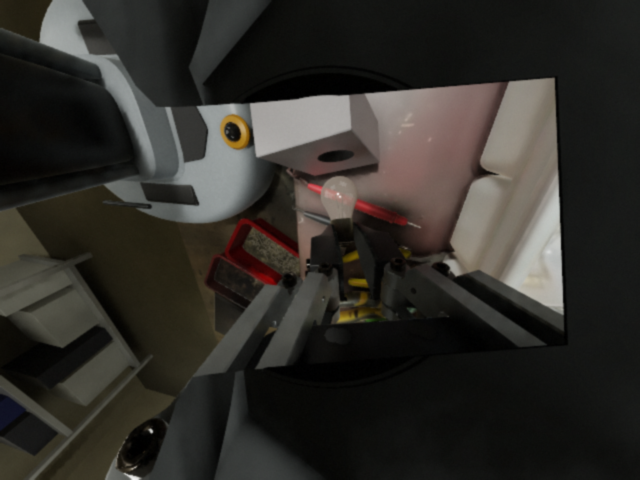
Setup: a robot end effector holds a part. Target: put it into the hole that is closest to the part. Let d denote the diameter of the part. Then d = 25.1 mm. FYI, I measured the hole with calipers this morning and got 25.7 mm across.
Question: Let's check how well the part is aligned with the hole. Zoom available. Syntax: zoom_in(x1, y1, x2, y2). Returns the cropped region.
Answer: zoom_in(240, 130, 390, 280)
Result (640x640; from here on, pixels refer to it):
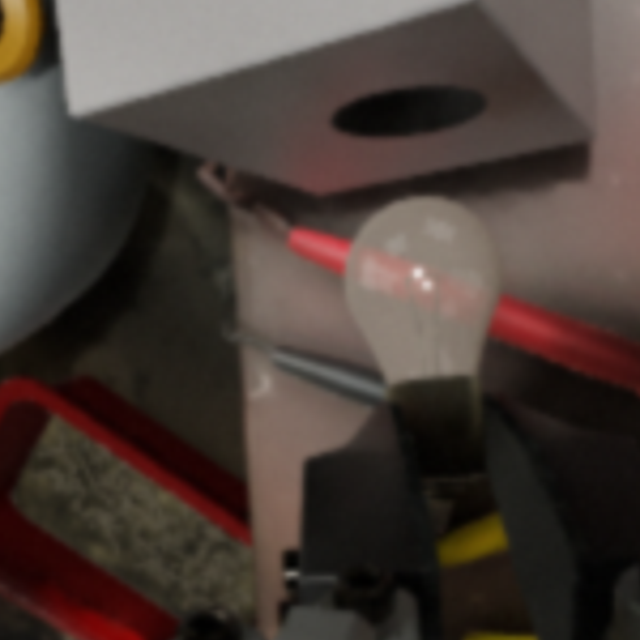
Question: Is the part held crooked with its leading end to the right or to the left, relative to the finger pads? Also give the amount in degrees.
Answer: 1° left
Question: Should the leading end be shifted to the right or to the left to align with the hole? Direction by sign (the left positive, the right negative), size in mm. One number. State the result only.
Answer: 0.1
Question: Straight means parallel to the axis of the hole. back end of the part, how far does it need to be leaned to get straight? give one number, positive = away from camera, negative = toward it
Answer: +8°
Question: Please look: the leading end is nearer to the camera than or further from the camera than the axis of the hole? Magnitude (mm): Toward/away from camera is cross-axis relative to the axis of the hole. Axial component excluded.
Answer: Can't tell exactly from this view: somewhere between 13.0 mm nearer and 2.0 mm nearer. A closer look or another angle would help.
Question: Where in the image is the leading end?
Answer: (415, 201)
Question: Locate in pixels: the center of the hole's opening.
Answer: (408, 114)
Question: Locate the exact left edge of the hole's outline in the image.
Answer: (330, 123)
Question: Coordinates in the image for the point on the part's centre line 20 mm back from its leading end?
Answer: (427, 325)
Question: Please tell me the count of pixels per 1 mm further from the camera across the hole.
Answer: 1.8
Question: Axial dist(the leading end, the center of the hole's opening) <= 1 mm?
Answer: no
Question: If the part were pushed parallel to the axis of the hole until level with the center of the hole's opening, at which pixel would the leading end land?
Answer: (408, 104)
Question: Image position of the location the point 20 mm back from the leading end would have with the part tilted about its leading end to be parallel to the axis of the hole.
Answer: (425, 327)
